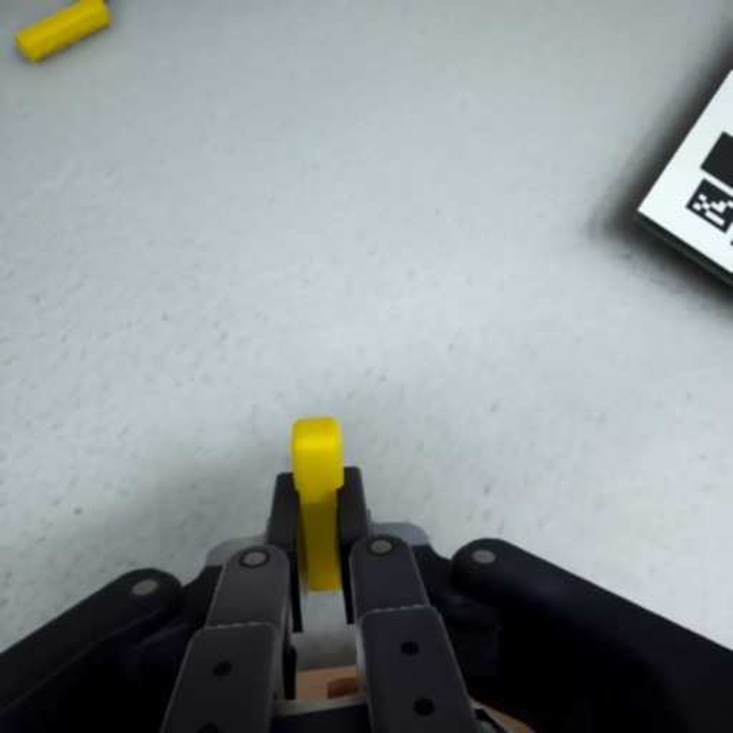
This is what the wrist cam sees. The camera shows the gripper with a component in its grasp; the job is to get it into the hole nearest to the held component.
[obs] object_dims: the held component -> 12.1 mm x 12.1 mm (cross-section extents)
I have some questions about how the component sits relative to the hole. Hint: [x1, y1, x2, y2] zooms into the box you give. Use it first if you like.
[160, 373, 520, 733]
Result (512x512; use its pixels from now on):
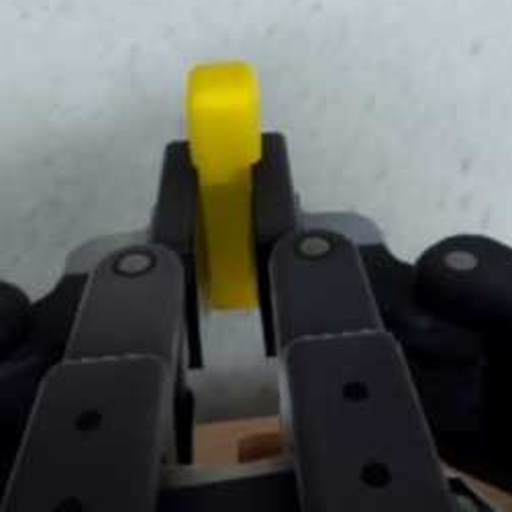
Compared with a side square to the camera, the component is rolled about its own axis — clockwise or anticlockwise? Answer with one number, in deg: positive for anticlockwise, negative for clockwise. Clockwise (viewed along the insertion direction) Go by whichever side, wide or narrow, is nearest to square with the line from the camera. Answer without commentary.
-2
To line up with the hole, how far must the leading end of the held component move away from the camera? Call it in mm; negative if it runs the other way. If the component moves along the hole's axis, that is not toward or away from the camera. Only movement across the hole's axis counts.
0.1
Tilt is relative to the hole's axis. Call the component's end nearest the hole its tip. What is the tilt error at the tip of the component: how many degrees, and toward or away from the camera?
36° away from the camera
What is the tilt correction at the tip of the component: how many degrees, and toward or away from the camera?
36° toward the camera
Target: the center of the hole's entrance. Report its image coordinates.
[273, 448]
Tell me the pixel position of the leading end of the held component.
[237, 290]
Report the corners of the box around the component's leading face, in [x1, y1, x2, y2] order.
[209, 265, 267, 317]
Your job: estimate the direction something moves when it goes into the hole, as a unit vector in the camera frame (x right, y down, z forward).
[0.08, 0.99, -0.12]
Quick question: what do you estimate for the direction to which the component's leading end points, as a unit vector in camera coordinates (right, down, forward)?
[0.02, 0.88, 0.48]
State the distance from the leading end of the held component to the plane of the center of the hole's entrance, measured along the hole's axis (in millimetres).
30.6
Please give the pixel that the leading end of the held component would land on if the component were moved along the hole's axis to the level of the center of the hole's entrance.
[247, 452]
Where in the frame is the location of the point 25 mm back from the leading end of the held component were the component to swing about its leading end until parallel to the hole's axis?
[228, 164]
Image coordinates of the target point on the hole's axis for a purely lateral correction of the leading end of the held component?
[262, 287]
